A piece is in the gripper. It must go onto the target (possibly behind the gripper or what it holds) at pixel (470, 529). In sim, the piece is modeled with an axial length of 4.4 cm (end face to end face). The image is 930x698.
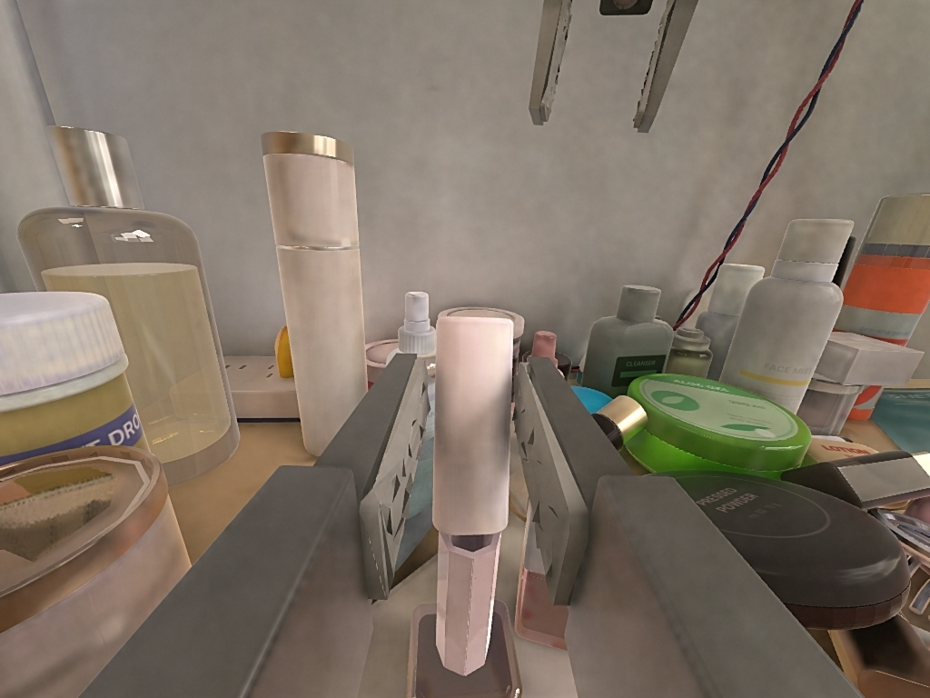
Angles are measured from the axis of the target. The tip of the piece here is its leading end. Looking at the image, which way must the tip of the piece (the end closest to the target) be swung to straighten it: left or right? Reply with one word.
left
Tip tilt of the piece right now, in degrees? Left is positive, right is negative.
-2°
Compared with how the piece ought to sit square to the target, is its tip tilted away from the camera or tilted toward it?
Toward it
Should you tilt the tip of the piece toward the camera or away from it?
away
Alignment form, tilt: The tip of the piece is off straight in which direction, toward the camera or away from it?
The tip is off straight by 17° toward the camera.
